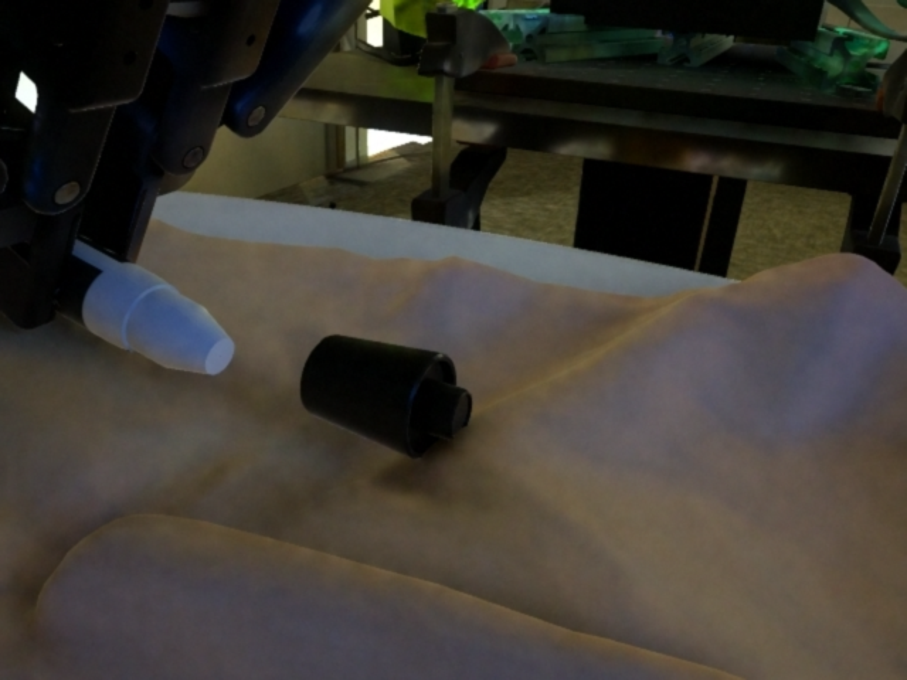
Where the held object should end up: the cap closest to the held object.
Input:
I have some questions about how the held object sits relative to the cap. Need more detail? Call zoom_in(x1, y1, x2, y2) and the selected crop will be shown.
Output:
zoom_in(0, 80, 380, 460)
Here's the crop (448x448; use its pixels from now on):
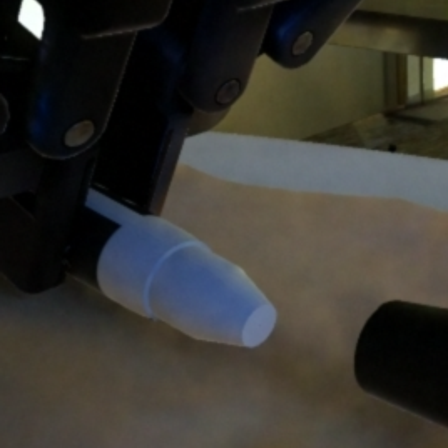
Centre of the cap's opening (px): (383, 347)
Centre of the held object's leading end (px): (259, 325)
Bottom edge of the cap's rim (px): (369, 391)
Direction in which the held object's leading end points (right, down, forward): [0.86, 0.41, -0.31]
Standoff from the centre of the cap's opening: 23.2 mm
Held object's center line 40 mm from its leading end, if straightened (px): (93, 274)
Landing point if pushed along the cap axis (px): (373, 360)
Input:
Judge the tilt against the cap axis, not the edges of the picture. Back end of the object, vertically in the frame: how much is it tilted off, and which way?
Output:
10°, up
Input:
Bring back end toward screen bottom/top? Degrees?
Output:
Toward screen bottom, 10°
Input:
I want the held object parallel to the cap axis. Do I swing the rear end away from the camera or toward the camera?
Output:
Away
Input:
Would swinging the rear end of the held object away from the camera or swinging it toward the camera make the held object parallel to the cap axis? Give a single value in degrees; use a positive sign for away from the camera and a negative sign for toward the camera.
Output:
6
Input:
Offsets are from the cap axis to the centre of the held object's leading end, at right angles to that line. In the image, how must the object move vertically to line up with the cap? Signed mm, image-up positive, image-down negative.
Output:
+2.5 mm
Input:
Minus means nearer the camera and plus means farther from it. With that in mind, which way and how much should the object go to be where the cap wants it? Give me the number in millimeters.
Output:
+1.7 mm
